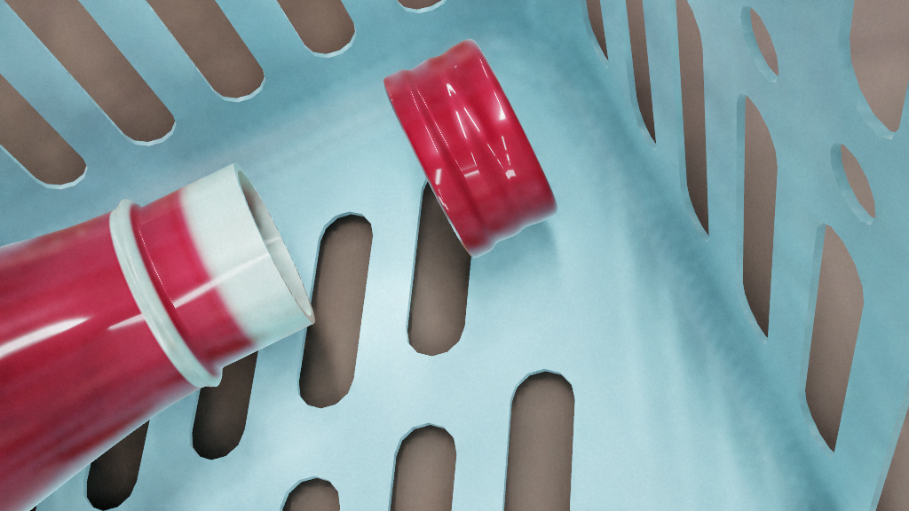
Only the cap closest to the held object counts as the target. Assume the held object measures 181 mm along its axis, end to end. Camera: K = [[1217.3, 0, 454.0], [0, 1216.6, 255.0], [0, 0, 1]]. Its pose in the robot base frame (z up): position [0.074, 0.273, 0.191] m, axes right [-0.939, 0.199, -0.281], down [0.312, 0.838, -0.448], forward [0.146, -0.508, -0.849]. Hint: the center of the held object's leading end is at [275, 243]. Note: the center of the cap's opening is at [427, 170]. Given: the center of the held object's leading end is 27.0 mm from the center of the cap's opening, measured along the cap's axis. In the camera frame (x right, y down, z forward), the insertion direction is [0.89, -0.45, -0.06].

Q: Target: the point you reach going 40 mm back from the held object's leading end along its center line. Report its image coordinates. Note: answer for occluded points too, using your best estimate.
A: [49, 351]
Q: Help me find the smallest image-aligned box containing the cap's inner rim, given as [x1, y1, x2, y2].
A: [385, 88, 468, 250]
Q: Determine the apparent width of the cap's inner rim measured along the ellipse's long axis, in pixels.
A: 181 px
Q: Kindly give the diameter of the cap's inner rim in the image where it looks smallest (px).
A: 9 px
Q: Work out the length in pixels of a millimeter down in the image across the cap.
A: 6.2
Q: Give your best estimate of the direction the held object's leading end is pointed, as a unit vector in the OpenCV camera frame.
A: [0.90, -0.43, 0.02]
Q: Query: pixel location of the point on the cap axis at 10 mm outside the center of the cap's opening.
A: [372, 197]
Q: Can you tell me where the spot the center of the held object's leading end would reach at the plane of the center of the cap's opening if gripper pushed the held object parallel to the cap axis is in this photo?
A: [424, 167]
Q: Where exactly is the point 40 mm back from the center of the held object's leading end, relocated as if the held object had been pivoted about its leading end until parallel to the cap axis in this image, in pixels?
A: [57, 353]
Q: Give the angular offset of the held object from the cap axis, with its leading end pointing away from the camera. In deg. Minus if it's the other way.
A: +5
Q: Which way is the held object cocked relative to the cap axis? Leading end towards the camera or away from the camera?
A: Away
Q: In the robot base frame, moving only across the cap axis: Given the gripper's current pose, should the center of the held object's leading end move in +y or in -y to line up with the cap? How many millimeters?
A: -y, 1 mm
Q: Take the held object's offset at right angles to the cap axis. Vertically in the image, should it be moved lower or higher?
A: Lower
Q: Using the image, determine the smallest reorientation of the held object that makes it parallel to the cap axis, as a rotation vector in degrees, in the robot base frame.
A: [-1, 4, -2]
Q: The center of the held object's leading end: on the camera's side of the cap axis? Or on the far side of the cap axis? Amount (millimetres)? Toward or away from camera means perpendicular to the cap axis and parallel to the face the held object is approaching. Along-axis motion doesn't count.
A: Unclear from this view: somewhere between 10 mm to the camera's side and 5 mm to the far side. I'd look again from closer, or from another side.
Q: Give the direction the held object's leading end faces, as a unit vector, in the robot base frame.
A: [-0.98, -0.20, -0.08]
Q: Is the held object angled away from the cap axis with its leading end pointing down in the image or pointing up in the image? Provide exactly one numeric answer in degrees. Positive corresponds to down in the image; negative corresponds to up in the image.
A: +1
